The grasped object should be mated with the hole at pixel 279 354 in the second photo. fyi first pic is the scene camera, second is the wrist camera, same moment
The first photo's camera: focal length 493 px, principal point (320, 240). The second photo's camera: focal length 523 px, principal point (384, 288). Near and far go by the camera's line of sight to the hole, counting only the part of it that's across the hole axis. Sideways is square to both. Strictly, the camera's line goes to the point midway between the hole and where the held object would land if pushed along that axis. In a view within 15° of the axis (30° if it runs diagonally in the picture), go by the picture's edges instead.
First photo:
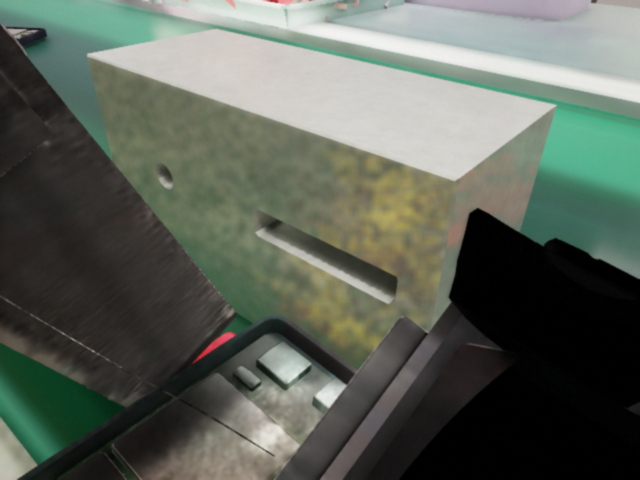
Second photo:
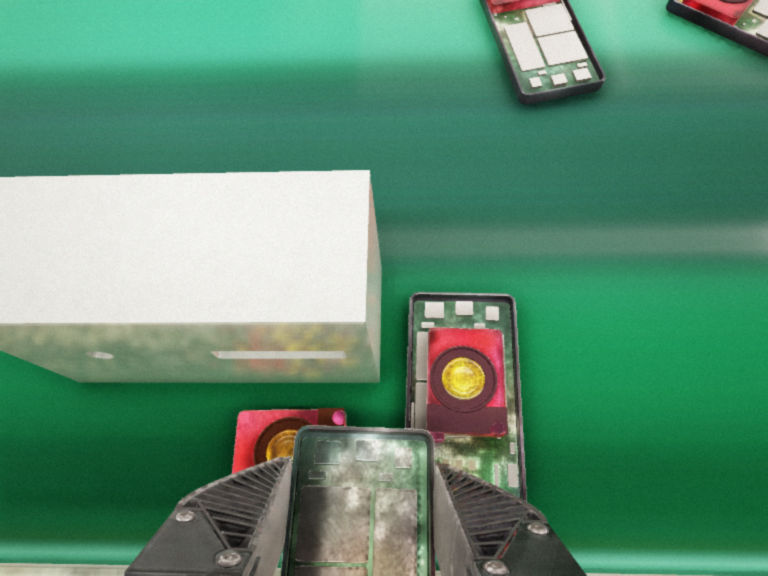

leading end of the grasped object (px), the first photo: (357, 383)
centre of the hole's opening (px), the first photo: (318, 253)
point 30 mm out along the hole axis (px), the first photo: (237, 308)
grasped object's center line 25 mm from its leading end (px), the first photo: (273, 463)
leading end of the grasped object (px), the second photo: (365, 429)
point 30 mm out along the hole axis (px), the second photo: (271, 435)
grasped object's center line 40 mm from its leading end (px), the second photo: (360, 551)
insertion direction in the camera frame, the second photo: [0.01, -0.92, 0.40]
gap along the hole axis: 27 mm
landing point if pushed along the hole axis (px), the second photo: (367, 357)
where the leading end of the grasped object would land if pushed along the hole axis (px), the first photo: (422, 316)

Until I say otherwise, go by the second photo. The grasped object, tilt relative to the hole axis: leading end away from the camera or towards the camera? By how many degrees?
away, 2.9°

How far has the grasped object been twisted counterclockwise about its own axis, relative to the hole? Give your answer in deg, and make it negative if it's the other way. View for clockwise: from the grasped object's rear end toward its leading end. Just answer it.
-6.1

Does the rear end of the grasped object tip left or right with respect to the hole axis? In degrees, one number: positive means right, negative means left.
-0.9

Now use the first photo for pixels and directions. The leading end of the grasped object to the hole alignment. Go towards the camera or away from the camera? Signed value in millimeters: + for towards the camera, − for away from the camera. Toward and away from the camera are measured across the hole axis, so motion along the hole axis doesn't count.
-16

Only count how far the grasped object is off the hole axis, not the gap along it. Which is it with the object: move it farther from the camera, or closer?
Move it farther from the camera, 16 mm.
